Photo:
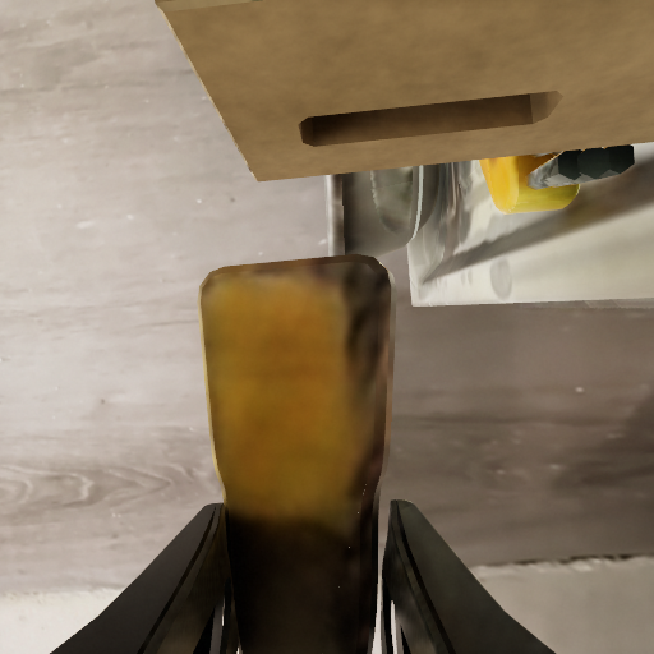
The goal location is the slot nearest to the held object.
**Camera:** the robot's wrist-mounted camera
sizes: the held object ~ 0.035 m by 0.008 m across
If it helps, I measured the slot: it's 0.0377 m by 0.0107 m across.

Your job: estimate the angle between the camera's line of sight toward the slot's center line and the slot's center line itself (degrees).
67
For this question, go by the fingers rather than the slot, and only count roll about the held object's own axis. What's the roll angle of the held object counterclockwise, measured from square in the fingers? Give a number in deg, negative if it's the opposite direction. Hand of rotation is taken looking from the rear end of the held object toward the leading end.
18
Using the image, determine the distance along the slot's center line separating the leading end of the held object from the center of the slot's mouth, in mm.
16
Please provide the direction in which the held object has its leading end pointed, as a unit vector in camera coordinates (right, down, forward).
[-0.04, -1.00, 0.07]
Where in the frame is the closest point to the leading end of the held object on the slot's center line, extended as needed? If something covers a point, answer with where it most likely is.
(437, 229)
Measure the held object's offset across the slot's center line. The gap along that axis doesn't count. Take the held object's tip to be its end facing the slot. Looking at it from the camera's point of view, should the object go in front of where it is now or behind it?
front
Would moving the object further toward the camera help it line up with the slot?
Yes
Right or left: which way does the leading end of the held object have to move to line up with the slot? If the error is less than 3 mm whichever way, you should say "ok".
right
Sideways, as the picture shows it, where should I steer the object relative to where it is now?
Further right
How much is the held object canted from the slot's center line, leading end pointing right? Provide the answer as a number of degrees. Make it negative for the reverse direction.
2
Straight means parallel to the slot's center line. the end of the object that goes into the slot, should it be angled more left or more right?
left
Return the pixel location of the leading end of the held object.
(292, 262)
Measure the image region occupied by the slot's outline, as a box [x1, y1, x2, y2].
[296, 89, 568, 147]
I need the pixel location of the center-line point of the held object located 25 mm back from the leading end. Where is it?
(298, 406)
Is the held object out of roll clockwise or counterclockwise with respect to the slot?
counterclockwise
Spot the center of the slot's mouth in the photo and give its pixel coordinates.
(426, 120)
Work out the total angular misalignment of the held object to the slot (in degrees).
2
